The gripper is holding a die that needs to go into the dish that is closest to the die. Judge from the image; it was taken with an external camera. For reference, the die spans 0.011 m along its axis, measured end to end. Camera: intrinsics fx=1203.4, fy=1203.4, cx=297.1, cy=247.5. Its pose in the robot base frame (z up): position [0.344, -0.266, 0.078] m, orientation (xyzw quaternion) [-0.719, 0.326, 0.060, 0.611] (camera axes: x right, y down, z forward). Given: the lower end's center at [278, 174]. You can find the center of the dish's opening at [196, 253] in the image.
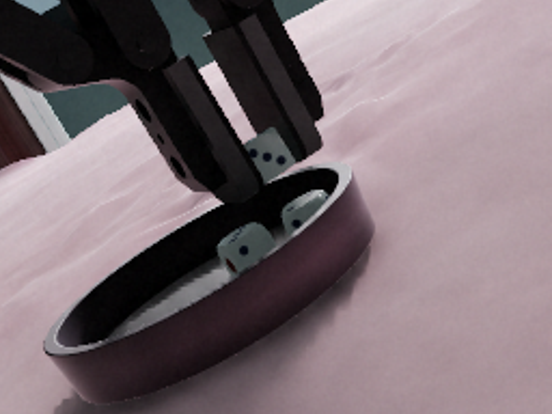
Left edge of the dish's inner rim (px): [55, 335]
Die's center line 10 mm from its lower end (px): [256, 140]
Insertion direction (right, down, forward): [0.48, 0.84, 0.25]
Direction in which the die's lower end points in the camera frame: [0.54, 0.83, 0.13]
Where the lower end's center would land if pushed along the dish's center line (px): [285, 186]
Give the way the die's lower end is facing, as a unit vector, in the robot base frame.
[0.01, -0.12, -0.99]
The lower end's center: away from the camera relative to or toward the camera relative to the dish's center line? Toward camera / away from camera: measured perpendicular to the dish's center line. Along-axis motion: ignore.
Away
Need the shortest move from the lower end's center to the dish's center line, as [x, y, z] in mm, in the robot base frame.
[-29.9, -6.2, 0.0]
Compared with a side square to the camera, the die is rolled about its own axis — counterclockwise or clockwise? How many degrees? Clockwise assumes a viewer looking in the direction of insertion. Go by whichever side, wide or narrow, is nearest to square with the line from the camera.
0°
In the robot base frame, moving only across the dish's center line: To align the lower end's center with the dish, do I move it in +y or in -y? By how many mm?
6 mm -y
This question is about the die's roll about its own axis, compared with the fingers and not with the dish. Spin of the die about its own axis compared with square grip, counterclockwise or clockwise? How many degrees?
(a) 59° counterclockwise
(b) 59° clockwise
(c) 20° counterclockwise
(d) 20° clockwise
d
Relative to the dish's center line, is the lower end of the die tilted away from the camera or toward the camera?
Toward
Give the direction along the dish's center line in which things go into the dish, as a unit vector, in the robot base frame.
[0.00, 0.00, -1.00]
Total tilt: 7°
